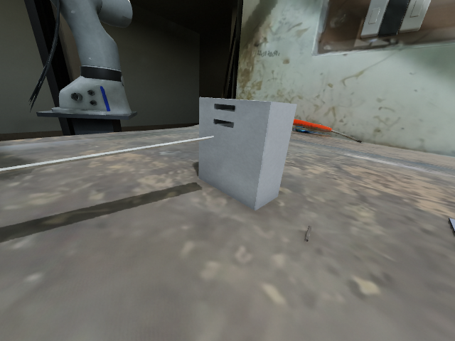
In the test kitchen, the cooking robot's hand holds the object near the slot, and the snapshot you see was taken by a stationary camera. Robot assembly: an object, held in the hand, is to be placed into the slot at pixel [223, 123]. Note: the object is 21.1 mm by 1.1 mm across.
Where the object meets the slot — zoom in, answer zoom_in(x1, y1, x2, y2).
zoom_in(100, 20, 280, 200)
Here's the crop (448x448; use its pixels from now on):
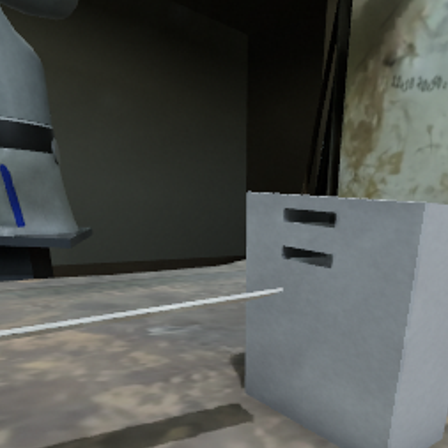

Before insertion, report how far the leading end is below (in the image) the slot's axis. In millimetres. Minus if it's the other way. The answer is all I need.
11

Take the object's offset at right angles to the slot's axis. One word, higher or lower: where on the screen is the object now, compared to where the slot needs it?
lower

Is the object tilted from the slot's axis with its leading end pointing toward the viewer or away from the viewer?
toward

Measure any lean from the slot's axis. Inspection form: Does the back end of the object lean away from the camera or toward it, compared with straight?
The back end leans 11° away from the camera.

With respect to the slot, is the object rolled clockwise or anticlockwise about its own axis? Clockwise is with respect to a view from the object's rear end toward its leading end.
anticlockwise

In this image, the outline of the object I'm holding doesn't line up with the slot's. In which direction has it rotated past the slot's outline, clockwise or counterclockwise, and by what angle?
Counterclockwise, 19°.

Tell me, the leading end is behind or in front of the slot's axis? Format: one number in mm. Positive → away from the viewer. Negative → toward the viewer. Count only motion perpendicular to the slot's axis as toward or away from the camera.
-4

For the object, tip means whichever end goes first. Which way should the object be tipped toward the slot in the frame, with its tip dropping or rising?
dropping

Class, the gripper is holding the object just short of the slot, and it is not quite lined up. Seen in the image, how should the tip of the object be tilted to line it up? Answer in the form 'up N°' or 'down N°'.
down 3°
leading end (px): (266, 294)
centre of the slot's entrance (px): (305, 256)
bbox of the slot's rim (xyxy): [282, 245, 332, 268]
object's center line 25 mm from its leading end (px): (185, 307)
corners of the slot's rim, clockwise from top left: (282, 245), (332, 254), (331, 268), (282, 258)
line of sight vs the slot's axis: 47°
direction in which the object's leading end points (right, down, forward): [0.82, -0.24, 0.51]
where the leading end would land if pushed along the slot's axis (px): (316, 288)
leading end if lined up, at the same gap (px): (255, 258)
